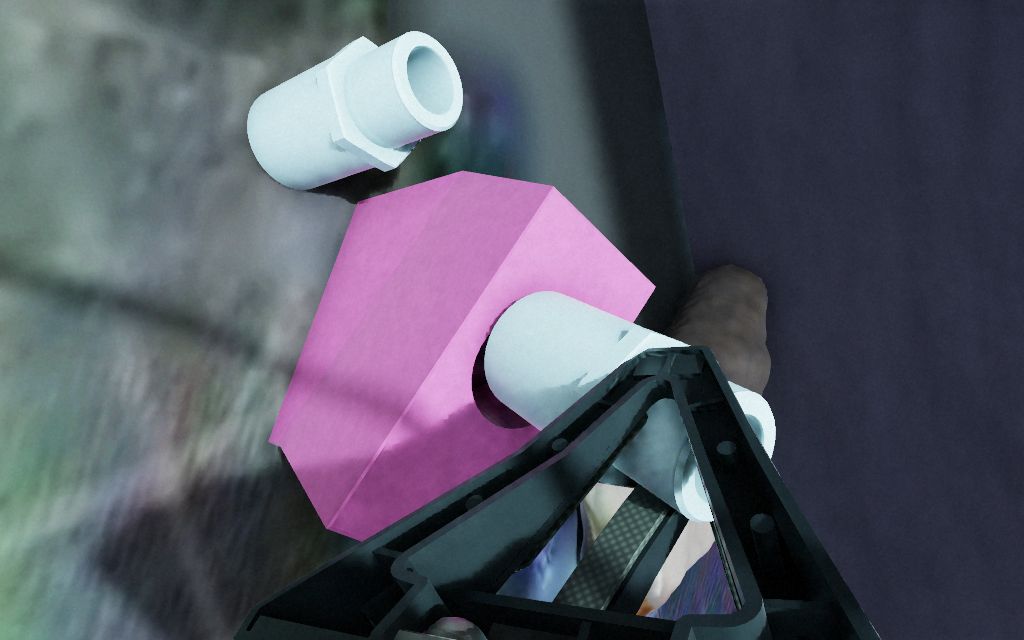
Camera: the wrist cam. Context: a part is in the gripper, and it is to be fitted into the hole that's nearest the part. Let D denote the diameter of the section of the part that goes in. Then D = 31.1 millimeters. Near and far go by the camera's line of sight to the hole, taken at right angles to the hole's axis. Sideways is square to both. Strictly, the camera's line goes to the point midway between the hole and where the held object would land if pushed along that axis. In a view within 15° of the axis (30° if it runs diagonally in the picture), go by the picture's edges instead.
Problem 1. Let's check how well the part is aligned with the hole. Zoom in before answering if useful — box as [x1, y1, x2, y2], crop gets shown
[350, 160, 730, 540]
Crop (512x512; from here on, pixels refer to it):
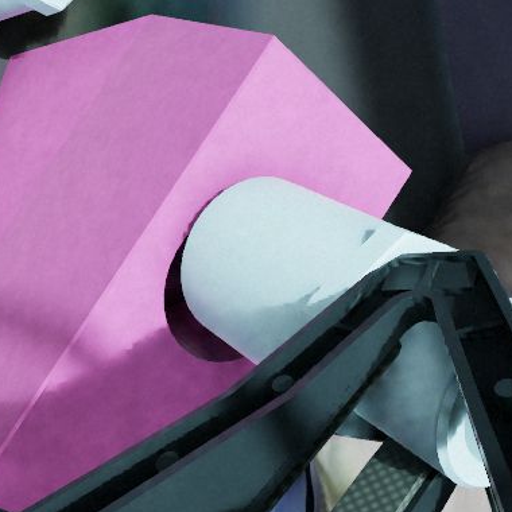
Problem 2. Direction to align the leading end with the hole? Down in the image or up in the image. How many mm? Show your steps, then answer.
Leading end at (252, 257), hole at (238, 283)
Gap along the axis ≈ 2.4 mm
Pushed straight in, it lands at (245, 253)
Its miss has a component of 29.4 px up in the image
Scale that way ≈ 5.3 px/mm
Offset = 29.4 / 5.3 = 5.5 mm
Answer: 5.5 mm down
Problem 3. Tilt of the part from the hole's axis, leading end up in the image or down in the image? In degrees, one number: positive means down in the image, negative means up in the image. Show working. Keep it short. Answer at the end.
Leading end at (252, 257)
30 mm back along its center line: (357, 316)
If it were straight, that would be at (357, 314)
The difference has a component of 1.8 px down in the image
At about 6.31 px/mm, that's 1.8 / 6.31 = 0.3 mm
Its back end leans asin(0.3 / 30) = 1° that way, so its leading end points up in the image
Answer: -1
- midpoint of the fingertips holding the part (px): (462, 341)
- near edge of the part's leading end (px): (193, 222)
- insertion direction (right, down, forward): [-0.52, -0.27, 0.81]
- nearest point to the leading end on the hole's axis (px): (245, 287)
